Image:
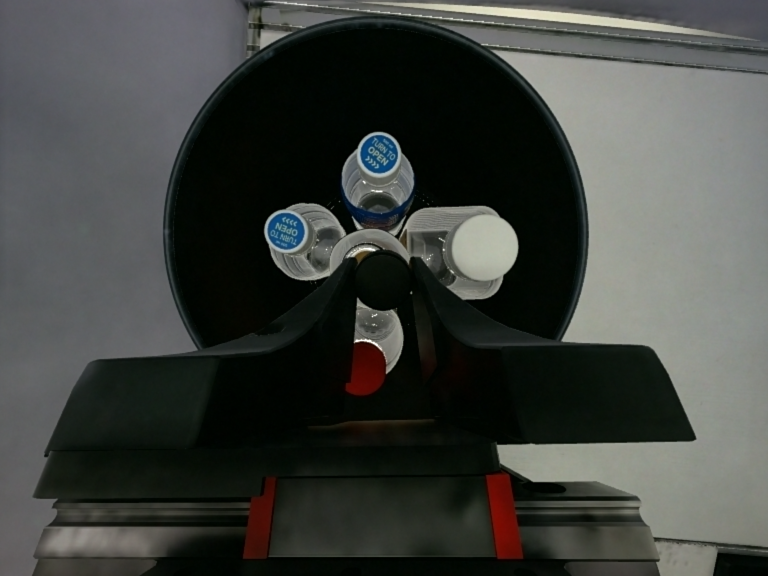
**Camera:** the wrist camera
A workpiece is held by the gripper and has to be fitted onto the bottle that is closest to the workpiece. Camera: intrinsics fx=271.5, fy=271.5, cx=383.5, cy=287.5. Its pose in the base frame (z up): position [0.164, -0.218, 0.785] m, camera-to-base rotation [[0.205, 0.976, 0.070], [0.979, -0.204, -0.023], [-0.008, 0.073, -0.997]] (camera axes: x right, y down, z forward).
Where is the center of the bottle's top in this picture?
[365, 268]
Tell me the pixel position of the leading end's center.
[383, 277]
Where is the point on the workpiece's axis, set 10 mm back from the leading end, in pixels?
[382, 282]
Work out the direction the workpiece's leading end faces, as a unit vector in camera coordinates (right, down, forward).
[0.02, -0.26, 0.96]
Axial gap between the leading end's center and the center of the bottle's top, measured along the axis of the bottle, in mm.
Unclear from nearly end-on: roughly 0 to 12 mm. A side view would settle it.
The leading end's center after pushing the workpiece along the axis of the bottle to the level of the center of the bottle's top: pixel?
[383, 277]
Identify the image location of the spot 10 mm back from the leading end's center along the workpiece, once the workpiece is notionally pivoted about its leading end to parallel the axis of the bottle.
[383, 278]
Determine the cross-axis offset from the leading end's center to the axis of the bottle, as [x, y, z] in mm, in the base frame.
[-6.8, -9.0, 0.0]
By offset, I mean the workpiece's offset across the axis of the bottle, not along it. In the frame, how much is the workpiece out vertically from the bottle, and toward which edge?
4.8 mm, toward the bottom edge
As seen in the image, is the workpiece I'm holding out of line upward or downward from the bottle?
downward
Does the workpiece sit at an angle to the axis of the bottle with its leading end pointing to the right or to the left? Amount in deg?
right, 1°
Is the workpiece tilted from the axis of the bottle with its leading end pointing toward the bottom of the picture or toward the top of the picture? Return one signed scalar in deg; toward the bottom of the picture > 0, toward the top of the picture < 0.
-11
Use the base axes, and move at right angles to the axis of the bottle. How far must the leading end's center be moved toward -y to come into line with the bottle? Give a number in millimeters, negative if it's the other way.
9.0
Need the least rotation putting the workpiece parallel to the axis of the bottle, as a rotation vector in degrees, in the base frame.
[-3, -11, 0]
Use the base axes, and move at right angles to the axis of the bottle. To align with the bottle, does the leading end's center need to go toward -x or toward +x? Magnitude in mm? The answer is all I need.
-x, 6.8 mm
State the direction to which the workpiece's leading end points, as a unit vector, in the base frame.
[-0.18, 0.06, -0.98]
